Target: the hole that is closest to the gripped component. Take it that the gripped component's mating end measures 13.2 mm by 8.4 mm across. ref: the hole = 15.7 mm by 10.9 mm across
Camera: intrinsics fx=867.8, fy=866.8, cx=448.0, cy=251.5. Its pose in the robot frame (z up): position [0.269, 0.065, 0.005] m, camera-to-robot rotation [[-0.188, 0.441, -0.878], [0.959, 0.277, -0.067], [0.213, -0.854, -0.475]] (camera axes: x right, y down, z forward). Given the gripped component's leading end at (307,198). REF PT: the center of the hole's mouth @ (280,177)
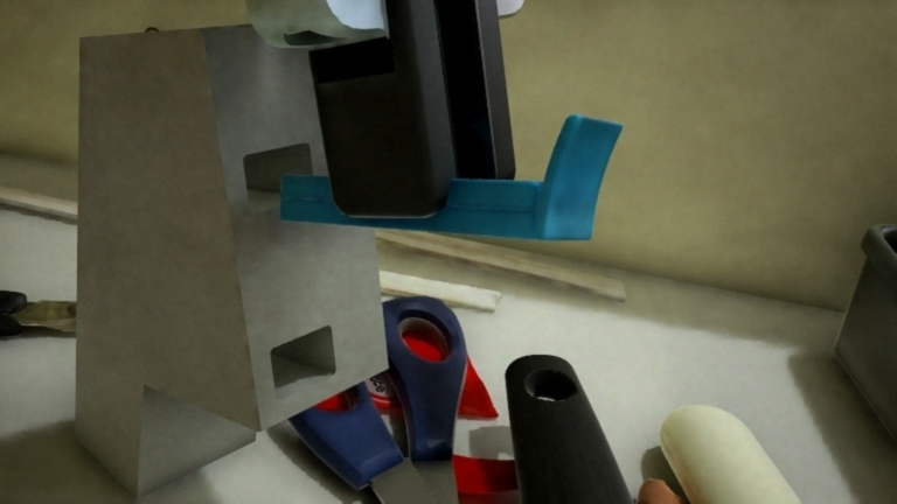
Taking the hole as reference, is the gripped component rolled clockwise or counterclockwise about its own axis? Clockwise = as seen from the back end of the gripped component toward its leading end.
clockwise

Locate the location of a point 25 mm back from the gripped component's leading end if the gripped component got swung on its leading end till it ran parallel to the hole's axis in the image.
(406,211)

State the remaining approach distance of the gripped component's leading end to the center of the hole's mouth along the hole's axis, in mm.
6.4 mm

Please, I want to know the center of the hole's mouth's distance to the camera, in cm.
16.5 cm

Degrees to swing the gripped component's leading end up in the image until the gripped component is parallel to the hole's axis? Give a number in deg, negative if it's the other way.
+3

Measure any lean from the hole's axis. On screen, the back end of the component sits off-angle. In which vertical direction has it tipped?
Up

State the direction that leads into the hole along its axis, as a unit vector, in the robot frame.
[-0.47, -0.80, -0.36]

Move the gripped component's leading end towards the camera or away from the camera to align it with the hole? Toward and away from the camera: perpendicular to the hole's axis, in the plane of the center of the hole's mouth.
towards

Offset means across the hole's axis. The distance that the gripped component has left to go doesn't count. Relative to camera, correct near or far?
Near

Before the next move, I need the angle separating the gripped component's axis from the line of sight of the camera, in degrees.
40

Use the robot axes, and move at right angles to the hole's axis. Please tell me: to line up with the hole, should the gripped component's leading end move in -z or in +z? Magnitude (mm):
3.4 mm +z

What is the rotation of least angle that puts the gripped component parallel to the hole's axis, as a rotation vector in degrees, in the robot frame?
[-3, 2, -1]

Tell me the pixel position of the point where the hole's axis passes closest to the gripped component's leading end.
(303,179)

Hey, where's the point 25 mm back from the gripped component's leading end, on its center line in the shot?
(406,202)

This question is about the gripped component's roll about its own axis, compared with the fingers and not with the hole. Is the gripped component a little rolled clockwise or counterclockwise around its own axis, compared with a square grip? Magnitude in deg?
14° clockwise

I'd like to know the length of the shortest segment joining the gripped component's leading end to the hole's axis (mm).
3.7
